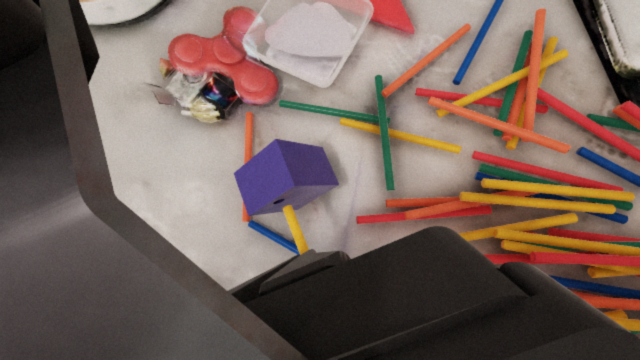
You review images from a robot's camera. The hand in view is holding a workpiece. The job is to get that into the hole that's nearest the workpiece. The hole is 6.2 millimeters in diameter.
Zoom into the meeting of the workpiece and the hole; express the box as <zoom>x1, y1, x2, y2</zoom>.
<zoom>240, 150, 340, 250</zoom>
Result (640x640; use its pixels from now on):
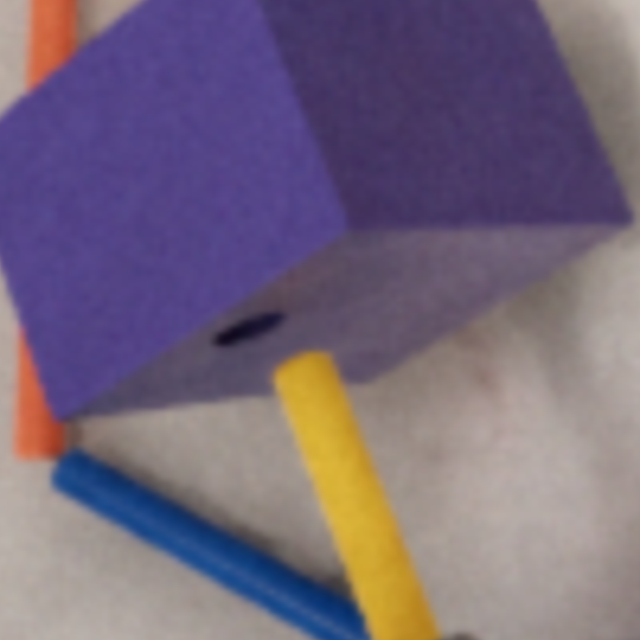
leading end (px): (300, 363)
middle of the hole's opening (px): (249, 329)
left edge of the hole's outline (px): (212, 343)
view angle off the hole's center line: 75.4 degrees
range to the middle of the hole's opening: 15.2 cm
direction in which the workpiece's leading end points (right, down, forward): [-0.38, -0.86, 0.33]
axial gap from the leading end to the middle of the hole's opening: 4.5 mm
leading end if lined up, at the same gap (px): (269, 381)
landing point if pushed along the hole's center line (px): (279, 310)
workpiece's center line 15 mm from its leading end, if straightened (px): (370, 542)
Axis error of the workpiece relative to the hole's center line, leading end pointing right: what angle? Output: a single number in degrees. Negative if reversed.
0.0
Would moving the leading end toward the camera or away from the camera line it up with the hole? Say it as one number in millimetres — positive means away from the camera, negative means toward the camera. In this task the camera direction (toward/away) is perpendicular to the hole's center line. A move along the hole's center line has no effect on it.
1.9
